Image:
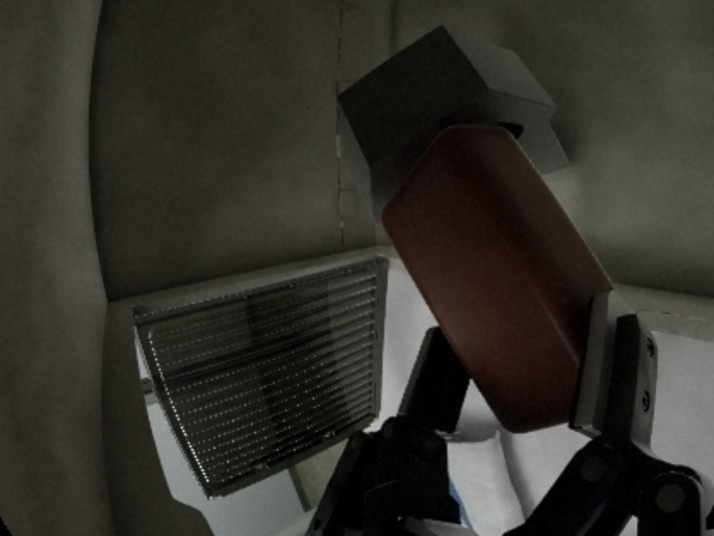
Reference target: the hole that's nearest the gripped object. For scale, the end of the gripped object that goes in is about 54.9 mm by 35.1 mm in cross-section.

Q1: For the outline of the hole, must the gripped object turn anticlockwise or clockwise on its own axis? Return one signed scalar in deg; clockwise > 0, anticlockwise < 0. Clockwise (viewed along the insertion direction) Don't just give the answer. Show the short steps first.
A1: Across its leading end, its midline runs from (405, 203) to (472, 122)
Matched to the hole, that would run from (403, 203) to (474, 122)
So it's rolled about 3° anticlockwise
=> 3
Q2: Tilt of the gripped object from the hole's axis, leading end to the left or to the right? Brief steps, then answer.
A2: Leading end at (435, 166)
50 mm back along its center line: (507, 283)
If it were straight, that would be at (502, 286)
The difference has a component of 5.8 px to the right
At about 2.96 px/mm, that's 5.8 / 2.96 = 2.0 mm
Its back end leans asin(2.0 / 50) = 2° that way, so its leading end points to the left
=> Left
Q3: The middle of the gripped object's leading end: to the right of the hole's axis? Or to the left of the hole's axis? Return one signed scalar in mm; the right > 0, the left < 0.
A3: -9.5
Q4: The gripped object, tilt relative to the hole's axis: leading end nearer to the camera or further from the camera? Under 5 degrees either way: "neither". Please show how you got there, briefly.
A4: If it were straight, the gripped object would be seen about 65° from end-on
It's seen about 66° from end-on
Its back end leans 66 - 65 = 1° further from the camera, so its leading end points nearer to the camera
=> neither
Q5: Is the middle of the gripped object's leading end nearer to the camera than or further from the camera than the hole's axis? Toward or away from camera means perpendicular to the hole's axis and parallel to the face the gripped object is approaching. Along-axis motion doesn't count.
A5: Nearer
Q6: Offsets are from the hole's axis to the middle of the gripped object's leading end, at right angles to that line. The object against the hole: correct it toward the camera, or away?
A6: away
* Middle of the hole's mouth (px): (463, 166)
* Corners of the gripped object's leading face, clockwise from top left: (442, 122), (497, 123), (430, 198), (377, 209)
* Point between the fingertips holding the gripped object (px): (525, 309)
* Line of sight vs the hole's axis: 67 degrees
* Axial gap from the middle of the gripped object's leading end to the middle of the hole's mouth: 2.8 mm
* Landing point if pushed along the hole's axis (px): (432, 160)
